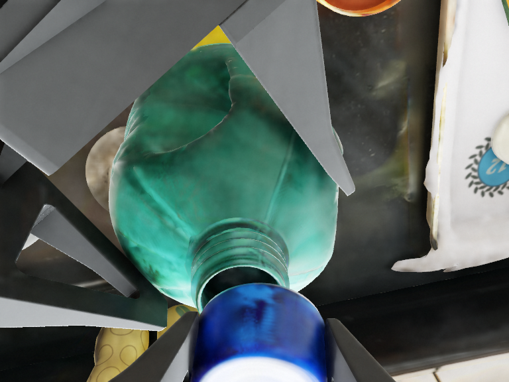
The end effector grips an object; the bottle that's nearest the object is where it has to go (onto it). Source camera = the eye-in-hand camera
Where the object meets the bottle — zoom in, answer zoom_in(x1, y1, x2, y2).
zoom_in(140, 142, 380, 382)
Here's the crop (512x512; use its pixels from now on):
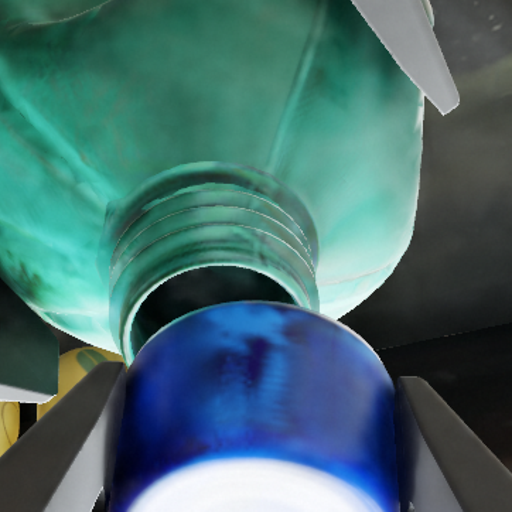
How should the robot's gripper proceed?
Swing the object's tail end 7.9° right and 2.7° to the near side, pivoting on its leading end. Move the object 4.5 mm left. Then guide it straight on.
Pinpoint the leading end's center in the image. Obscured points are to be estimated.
[258, 401]
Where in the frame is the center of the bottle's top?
[217, 339]
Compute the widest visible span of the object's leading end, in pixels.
272 px
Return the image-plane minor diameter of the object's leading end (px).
192 px
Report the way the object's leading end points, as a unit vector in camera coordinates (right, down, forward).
[0.04, -0.50, 0.87]
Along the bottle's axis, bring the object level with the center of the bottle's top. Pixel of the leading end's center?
[249, 338]
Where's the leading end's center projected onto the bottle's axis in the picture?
[223, 402]
